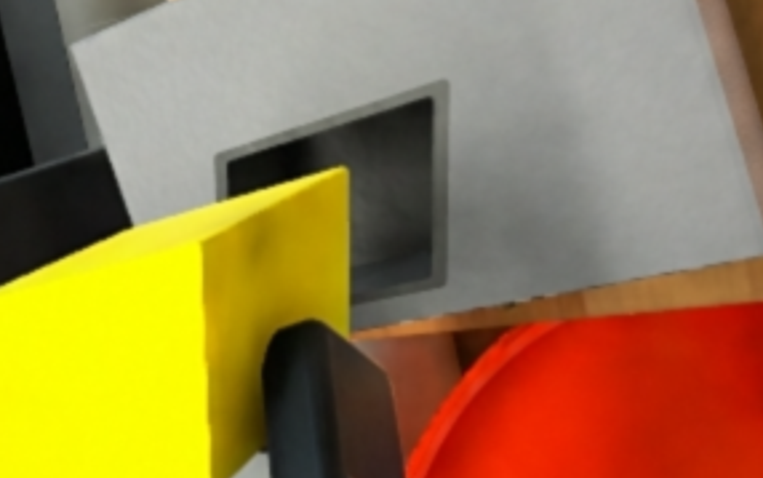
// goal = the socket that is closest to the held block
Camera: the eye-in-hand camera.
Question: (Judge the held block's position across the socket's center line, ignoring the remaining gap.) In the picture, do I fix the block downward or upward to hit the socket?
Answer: Fix it upward in the picture.
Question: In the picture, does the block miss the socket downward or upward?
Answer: It misses downward in the picture.
